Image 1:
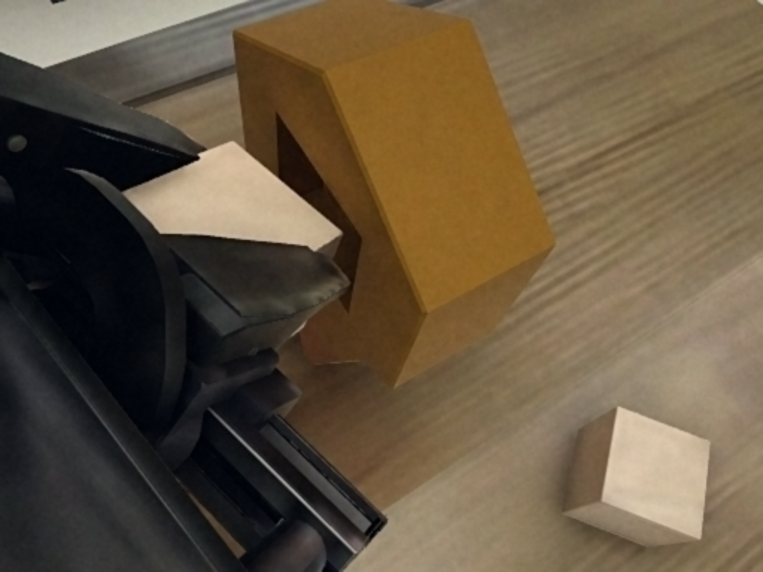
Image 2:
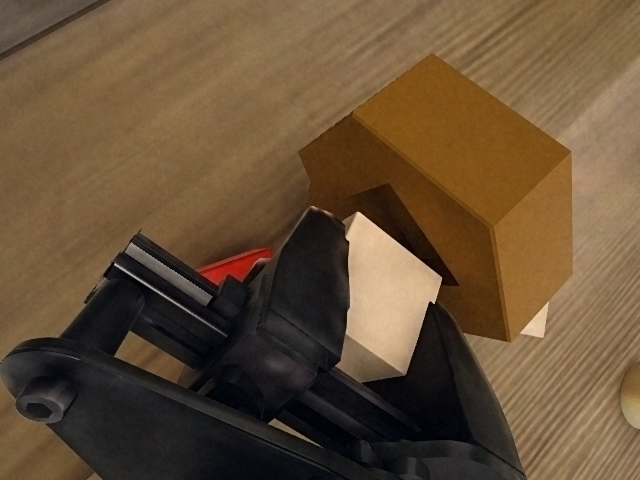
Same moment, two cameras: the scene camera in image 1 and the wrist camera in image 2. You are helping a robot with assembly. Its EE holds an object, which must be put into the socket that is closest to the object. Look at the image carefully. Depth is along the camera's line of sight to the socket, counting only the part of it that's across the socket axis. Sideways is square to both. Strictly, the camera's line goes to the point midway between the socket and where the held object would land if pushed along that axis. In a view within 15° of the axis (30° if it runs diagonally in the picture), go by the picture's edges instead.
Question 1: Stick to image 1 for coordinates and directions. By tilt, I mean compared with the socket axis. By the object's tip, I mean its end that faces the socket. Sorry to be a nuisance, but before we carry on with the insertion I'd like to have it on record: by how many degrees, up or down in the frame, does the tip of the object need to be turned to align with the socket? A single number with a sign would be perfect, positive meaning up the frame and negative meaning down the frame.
-4.4°
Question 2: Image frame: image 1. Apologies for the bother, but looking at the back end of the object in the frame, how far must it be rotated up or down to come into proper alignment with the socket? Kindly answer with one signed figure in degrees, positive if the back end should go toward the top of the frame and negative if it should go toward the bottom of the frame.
+4.4°
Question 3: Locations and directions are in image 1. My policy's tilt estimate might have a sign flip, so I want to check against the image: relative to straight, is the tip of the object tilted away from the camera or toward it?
The tip is tilted away from the camera.
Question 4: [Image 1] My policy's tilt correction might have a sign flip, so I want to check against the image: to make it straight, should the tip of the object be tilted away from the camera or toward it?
The tip should be tilted toward the camera.
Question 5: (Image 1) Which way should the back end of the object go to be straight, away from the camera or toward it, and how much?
Away from the camera, 25.3 degrees.
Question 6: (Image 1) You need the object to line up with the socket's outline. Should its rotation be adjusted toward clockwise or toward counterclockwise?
It should be adjusted toward clockwise.
